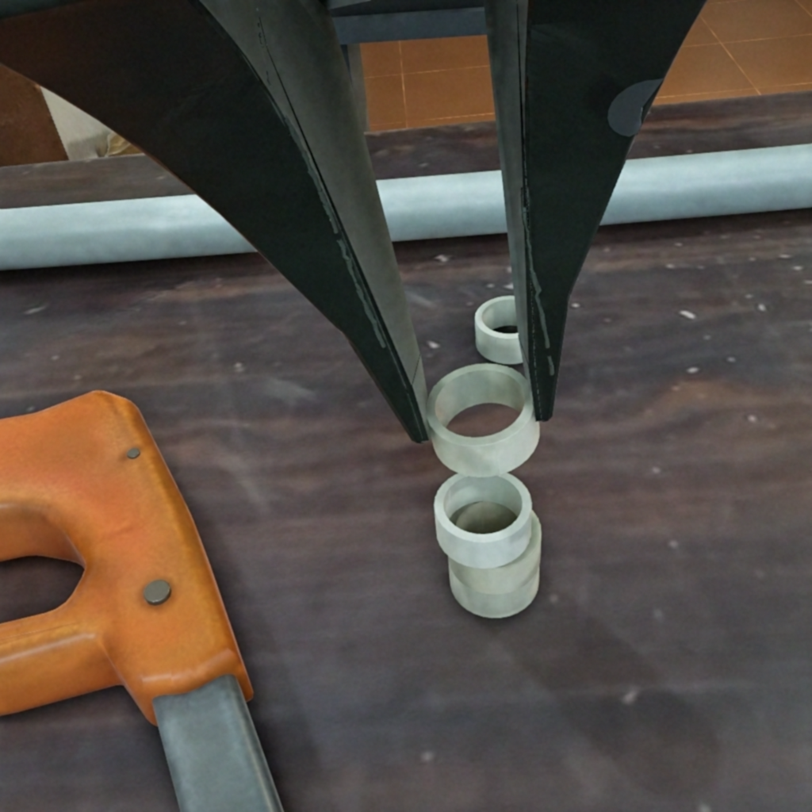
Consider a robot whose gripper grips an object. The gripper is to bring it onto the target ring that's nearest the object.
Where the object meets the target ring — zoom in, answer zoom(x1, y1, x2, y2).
zoom(380, 370, 610, 600)
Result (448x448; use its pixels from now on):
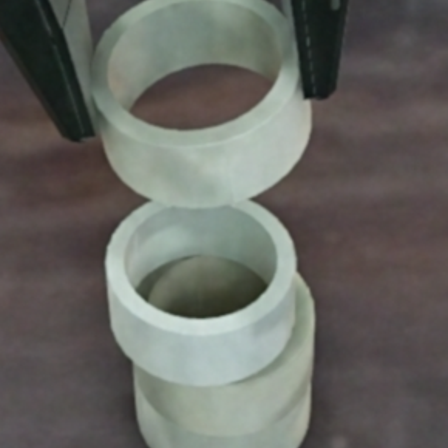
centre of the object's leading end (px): (206, 126)
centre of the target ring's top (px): (200, 258)
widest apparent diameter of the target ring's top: 190 px
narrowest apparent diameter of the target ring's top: 146 px
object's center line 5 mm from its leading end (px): (200, 94)
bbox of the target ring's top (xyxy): [105, 188, 295, 334]
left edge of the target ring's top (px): (104, 260)
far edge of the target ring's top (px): (198, 188)
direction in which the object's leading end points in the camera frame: [0.19, 0.66, 0.73]
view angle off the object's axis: 40.3 degrees
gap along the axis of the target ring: 22.7 mm
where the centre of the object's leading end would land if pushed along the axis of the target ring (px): (210, 269)
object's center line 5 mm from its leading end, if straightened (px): (205, 91)

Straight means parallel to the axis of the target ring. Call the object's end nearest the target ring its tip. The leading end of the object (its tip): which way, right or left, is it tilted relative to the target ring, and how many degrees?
Right, 6.0°

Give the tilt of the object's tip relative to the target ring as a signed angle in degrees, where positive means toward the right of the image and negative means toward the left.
+6.0°

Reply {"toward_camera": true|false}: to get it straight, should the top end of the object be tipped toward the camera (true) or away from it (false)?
{"toward_camera": false}

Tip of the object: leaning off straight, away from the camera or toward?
Away

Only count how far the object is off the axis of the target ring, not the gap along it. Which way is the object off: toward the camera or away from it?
Toward the camera, 1.6 mm.

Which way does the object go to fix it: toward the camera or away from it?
Away from the camera, 1.6 mm.

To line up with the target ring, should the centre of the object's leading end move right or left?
left

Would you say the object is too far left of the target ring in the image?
No
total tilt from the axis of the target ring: 7.6 degrees
